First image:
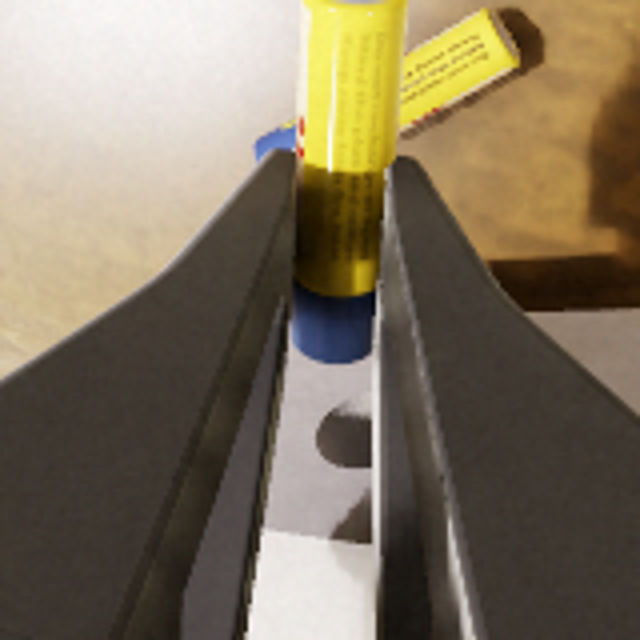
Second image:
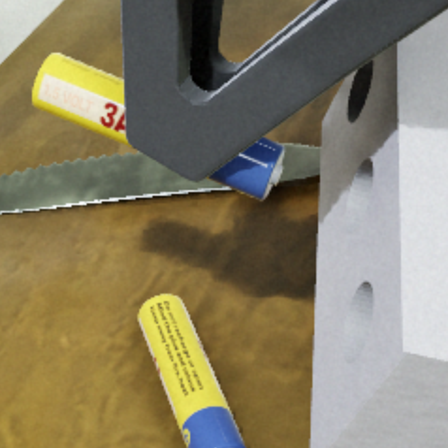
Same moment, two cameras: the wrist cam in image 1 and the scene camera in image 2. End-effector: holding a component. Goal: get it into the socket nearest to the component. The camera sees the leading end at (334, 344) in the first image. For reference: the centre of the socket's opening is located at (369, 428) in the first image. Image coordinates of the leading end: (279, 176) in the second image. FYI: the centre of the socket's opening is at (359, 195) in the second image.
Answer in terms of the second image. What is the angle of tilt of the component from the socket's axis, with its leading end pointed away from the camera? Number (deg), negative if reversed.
-17

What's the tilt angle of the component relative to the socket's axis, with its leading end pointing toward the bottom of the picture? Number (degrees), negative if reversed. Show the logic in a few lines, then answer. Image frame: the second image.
Leading end at (279, 176)
30 mm back along its center line: (118, 109)
If it were straight, that would be at (105, 132)
The difference has a component of 26.0 px toward the top of the picture
At about 5.96 px/mm, that's 26.0 / 5.96 = 4.4 mm
Its back end leans asin(4.4 / 30) = 8° that way, so its leading end points toward the bottom of the picture
Answer: 8
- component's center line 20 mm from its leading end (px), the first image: (343, 200)
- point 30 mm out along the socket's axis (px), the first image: (291, 239)
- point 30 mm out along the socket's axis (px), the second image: (191, 154)
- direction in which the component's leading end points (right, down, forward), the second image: [0.92, 0.38, -0.08]
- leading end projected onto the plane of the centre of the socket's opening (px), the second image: (358, 195)
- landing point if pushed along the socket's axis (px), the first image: (370, 428)
